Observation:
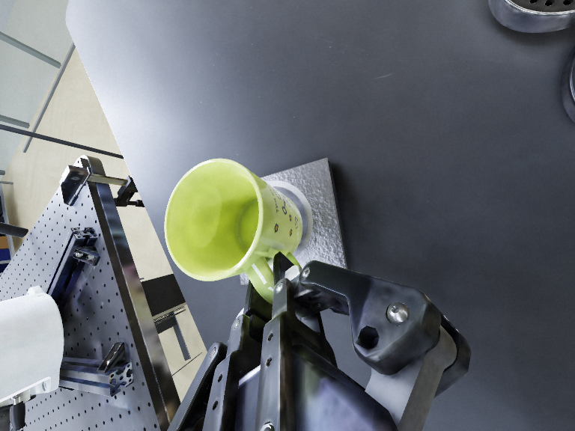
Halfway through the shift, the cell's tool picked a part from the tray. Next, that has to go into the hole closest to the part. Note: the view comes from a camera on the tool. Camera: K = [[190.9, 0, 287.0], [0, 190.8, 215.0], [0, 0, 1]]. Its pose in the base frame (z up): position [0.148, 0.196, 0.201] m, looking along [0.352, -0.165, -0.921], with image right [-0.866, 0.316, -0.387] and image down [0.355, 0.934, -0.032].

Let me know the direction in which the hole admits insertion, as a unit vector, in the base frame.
[0.00, 0.00, -1.00]
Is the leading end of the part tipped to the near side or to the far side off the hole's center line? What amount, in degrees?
Far side, 3 deg
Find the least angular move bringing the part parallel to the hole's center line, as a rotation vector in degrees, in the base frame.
[-5, 4, 0]
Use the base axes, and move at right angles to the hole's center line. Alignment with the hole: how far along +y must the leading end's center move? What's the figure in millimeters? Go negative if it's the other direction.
-6.2
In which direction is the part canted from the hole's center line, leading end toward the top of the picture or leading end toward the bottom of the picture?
Down
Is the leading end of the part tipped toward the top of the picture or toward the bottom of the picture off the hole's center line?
Down
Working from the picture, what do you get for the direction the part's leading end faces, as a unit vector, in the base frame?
[0.08, 0.09, -0.99]
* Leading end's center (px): [268, 227]
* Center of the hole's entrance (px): [272, 221]
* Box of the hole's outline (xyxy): [243, 186, 306, 257]
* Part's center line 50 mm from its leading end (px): [244, 223]
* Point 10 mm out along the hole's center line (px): [268, 221]
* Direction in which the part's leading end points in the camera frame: [0.35, 0.14, 0.93]
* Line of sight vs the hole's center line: 27 deg
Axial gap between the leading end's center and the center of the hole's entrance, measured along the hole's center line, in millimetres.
Unclear at this size: about 4 to 27 mm. A closer look would help.
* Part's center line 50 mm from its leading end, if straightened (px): [242, 229]
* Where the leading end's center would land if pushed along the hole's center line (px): [271, 227]
